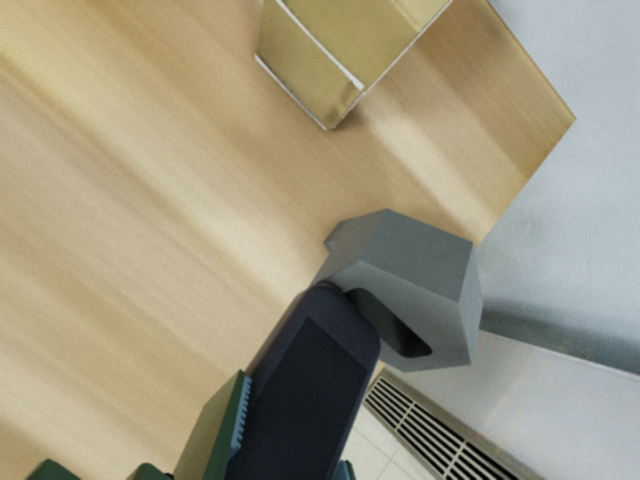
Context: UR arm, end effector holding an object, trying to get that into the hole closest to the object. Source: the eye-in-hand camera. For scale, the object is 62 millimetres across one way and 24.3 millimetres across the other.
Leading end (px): (345, 309)
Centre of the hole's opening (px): (384, 324)
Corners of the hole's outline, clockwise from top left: (334, 297), (362, 284), (437, 353), (404, 359)
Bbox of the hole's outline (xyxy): [334, 284, 437, 359]
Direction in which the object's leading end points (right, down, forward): [0.44, -0.61, 0.67]
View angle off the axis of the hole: 58°
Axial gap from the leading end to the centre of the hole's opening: 4 mm
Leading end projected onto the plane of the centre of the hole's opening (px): (348, 305)
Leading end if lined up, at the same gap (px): (383, 329)
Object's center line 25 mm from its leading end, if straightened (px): (329, 341)

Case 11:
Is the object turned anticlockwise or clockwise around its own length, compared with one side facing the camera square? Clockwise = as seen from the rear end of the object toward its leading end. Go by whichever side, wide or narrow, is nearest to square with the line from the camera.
Clockwise

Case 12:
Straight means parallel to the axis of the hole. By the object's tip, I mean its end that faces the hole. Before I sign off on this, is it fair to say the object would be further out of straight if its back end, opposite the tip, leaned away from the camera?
No

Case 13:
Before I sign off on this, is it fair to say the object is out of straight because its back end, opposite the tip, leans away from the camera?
No

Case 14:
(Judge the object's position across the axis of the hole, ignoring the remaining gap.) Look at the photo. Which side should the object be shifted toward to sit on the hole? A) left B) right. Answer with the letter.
B

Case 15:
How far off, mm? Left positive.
26 mm
